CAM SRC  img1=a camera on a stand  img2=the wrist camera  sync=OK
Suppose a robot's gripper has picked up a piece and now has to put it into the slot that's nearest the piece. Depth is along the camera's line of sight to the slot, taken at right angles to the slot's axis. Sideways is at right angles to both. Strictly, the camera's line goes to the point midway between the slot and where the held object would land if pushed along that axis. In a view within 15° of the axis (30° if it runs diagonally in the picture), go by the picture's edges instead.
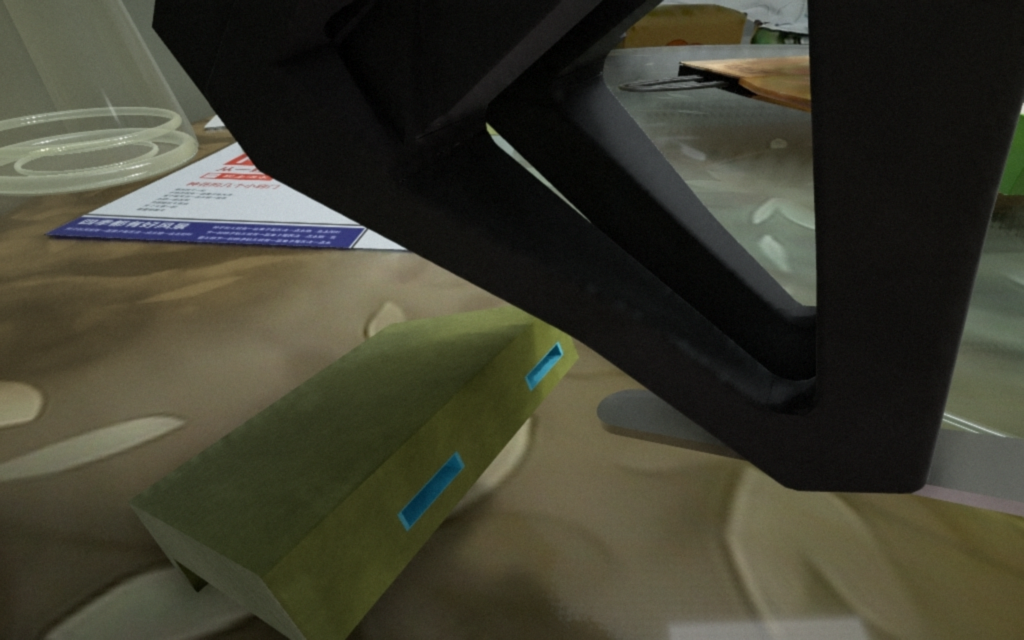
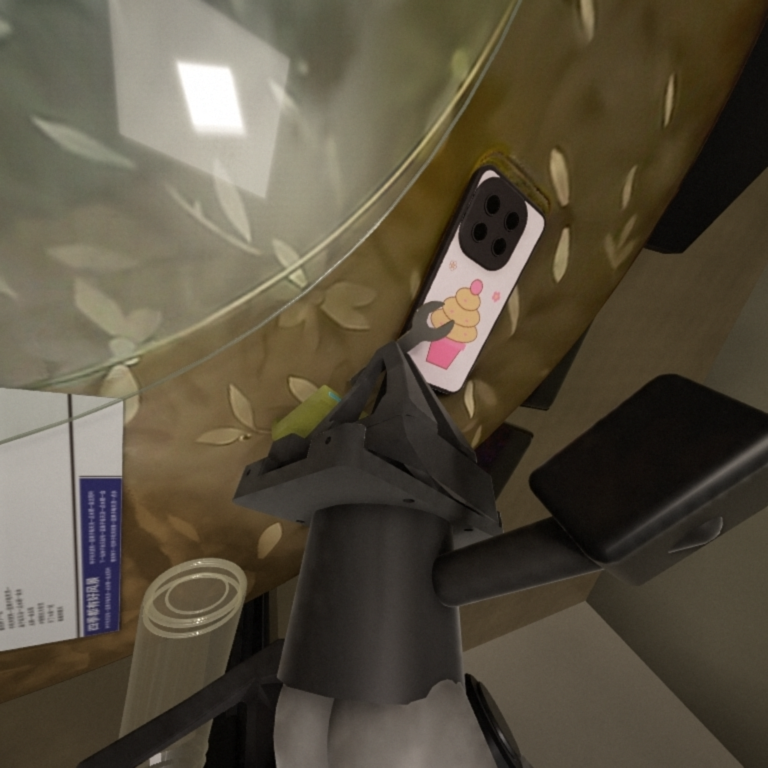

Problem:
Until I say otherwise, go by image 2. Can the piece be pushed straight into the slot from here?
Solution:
Not yet. Tilt the piece's tail end 7 degrees closer to the camera, pivoting on its leading end. Move the piece 7.7 mm closer to the camera. Then guide it straight in.
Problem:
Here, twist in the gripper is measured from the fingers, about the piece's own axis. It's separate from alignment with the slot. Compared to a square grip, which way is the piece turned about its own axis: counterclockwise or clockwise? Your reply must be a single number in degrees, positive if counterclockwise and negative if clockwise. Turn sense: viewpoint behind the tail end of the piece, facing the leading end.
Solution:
-6
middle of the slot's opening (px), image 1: (545, 365)
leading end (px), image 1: (601, 406)
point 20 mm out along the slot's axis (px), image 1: (643, 360)
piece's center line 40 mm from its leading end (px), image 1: (890, 453)
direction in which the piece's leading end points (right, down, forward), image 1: [-0.77, -0.03, 0.64]
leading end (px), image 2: (352, 385)
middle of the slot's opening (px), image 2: (336, 398)
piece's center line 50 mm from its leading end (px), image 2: (410, 339)
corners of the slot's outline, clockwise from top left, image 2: (330, 392), (343, 401), (343, 404), (329, 395)
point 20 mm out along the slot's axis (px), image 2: (357, 382)
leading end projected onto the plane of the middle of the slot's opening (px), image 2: (341, 394)
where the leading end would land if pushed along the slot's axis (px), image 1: (548, 405)
